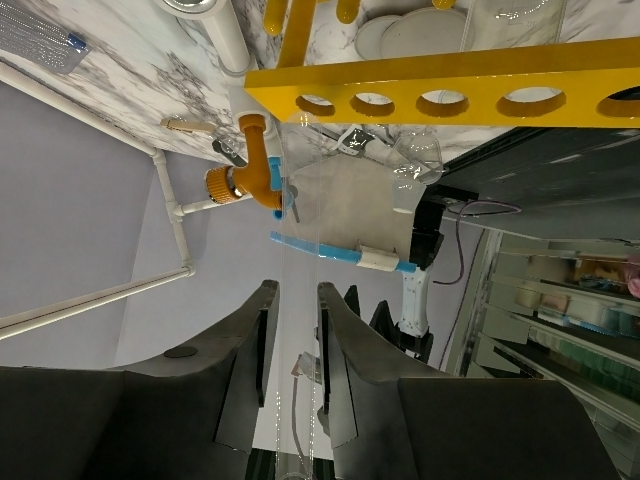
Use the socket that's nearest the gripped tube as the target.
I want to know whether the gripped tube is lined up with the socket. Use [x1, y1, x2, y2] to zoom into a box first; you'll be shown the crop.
[220, 30, 430, 240]
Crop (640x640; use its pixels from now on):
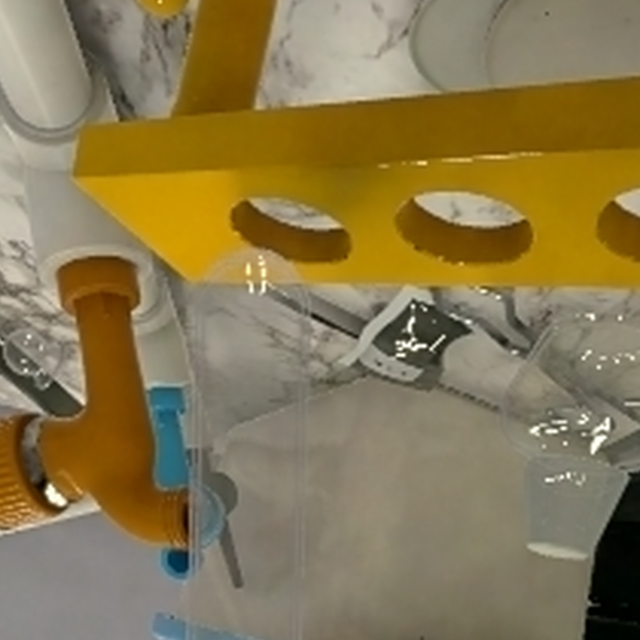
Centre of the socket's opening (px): [290, 234]
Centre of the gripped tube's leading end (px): [254, 253]
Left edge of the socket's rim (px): [229, 216]
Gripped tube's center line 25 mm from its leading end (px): [250, 401]
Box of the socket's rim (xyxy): [229, 199, 350, 264]
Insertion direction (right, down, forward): [0.22, -0.98, 0.00]
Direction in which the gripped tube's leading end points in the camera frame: [0.03, -1.00, -0.03]
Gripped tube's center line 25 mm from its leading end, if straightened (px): [223, 397]
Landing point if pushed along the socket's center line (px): [264, 208]
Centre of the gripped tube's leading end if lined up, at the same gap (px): [281, 276]
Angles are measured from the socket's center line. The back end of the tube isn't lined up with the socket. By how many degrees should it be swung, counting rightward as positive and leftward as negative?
-10.9°
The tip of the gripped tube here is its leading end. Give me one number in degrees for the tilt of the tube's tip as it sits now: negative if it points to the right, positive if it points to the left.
+10.9°
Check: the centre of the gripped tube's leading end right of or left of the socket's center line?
Left
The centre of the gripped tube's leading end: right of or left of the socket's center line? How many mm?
5.4 mm left
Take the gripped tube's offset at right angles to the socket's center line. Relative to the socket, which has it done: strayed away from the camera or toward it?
toward
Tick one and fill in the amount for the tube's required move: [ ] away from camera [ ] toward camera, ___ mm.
Away from camera, 6.3 mm
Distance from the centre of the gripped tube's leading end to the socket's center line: 8.2 mm
